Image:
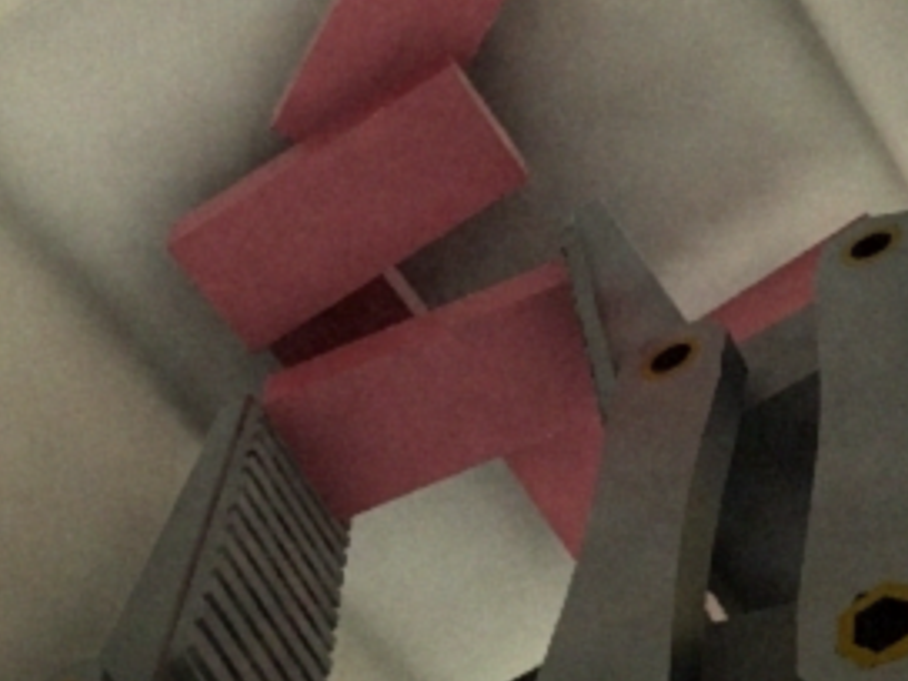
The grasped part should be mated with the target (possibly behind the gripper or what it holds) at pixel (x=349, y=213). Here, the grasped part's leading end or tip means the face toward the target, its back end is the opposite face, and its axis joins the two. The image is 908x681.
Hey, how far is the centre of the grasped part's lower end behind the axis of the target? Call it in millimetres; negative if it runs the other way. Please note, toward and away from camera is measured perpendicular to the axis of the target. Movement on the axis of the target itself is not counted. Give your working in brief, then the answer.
Leading end at [449, 375], target at [349, 213]
Gap along the axis ≈ 3.8 mm
Pushed straight on, it lands at [448, 360]
Its miss has a component of 153.9 px away from the viewer
Scale that way ≈ 6.53 px/mm
Offset = 153.9 / 6.53 = 23.6 mm
Final answer: 23.6

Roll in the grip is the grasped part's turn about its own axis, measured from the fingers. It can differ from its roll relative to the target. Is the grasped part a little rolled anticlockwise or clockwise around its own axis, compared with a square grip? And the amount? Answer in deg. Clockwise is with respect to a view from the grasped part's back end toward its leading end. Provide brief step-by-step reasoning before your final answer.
Across its leading end, its midline runs from [296, 437] to [602, 313]
Square in the fingers, that would run from [306, 455] to [593, 294]
So it's rolled about 8° clockwise
Final answer: clockwise, 8 degrees

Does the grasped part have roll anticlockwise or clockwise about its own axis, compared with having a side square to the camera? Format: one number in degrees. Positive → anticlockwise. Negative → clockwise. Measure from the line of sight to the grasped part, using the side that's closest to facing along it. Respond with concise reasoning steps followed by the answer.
Across its leading end, its midline runs from [296, 437] to [602, 313]
Square to the camera, that would run from [283, 389] to [613, 361]
So it's rolled about 19° anticlockwise
Final answer: 19

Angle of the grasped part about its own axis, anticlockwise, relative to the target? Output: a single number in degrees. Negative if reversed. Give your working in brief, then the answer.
Across its leading end, its midline runs from [296, 437] to [602, 313]
Matched to the target, that would run from [312, 462] to [588, 287]
So it's rolled about 11° clockwise
Final answer: -11

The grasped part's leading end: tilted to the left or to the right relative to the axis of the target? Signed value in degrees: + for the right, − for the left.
2

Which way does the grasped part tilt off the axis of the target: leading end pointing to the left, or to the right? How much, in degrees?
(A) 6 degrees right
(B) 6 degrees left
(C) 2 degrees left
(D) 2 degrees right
D

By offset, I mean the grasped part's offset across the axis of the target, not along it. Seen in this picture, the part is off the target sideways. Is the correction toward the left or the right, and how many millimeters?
Toward the left, 12.3 mm

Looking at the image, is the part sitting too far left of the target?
No

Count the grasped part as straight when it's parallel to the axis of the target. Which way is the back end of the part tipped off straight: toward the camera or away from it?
The back end is tipped toward the camera.

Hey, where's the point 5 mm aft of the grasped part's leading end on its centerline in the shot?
[451, 394]
